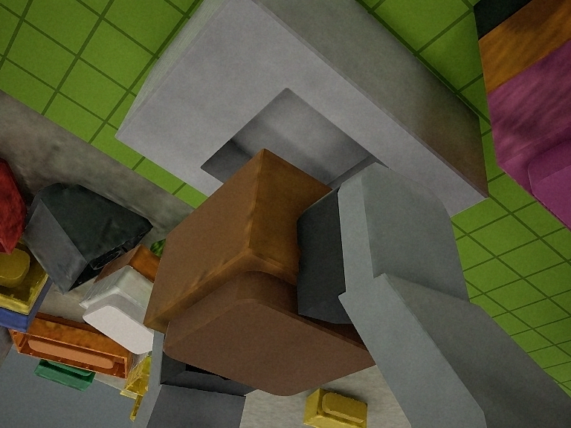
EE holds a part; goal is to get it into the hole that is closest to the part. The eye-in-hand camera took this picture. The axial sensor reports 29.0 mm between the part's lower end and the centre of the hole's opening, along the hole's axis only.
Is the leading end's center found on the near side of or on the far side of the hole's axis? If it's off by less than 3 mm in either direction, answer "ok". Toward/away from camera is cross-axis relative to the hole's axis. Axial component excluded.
near side

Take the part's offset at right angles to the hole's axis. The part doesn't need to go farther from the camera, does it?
Yes, it does.

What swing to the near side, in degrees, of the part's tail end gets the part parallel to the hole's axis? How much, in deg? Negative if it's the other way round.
2

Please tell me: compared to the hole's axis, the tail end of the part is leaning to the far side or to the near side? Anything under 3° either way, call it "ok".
ok

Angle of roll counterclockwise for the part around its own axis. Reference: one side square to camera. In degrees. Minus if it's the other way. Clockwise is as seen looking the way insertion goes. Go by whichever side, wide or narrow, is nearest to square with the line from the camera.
-34

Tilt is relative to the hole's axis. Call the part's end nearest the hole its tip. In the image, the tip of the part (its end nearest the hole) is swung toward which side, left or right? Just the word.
left
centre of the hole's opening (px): (295, 171)
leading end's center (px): (283, 234)
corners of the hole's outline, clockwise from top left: (199, 167), (286, 86), (398, 175), (302, 235)
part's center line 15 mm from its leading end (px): (274, 306)
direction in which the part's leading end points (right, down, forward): [0.09, -0.78, 0.62]
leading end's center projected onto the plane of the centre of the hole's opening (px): (303, 132)
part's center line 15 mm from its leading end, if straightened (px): (269, 303)
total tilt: 5°
